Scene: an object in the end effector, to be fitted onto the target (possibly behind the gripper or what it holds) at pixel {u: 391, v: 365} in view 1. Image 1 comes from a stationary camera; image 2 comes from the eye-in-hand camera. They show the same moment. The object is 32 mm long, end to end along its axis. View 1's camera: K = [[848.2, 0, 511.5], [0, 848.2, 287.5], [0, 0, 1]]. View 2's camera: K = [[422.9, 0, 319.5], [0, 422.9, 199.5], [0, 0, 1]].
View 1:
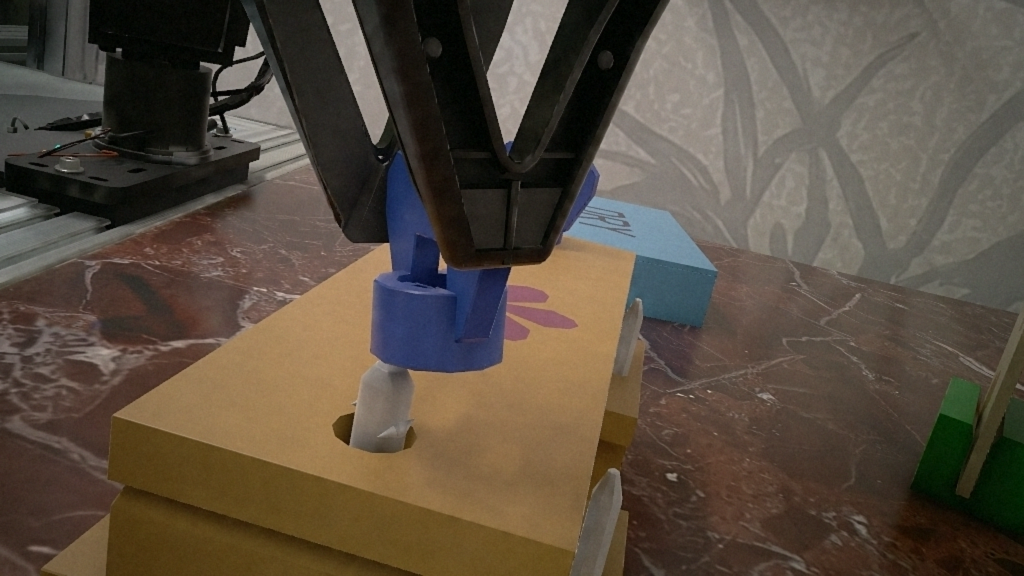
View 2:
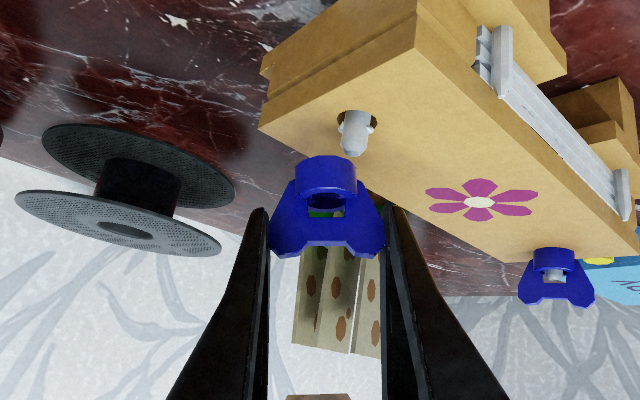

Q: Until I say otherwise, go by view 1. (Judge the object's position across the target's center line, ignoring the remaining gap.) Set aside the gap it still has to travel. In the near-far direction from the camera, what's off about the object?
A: It's too near the camera.
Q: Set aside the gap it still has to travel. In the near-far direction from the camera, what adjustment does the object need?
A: Move it farther from the camera.
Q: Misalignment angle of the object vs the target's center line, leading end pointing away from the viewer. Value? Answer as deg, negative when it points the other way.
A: -7
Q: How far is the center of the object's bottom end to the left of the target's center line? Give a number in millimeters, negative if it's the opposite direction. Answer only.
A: -7
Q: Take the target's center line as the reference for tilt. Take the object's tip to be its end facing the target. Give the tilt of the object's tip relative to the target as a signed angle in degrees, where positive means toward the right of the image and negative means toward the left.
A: +7°
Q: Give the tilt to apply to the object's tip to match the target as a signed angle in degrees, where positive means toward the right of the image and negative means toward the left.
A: -7°
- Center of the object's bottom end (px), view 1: (437, 355)
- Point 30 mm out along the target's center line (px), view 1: (422, 194)
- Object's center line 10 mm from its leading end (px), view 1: (441, 295)
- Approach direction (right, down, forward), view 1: [-0.21, 0.93, 0.29]
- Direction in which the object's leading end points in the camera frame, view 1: [-0.07, 0.98, 0.18]
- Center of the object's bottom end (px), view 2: (325, 169)
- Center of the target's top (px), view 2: (352, 153)
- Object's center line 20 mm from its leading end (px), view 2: (326, 222)
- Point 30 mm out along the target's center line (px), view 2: (339, 236)
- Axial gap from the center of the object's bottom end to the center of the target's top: 6 mm
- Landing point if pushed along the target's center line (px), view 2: (327, 154)
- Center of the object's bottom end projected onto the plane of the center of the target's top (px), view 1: (431, 386)
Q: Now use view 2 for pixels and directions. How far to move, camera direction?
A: 4 mm toward the camera.
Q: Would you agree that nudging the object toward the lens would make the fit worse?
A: No
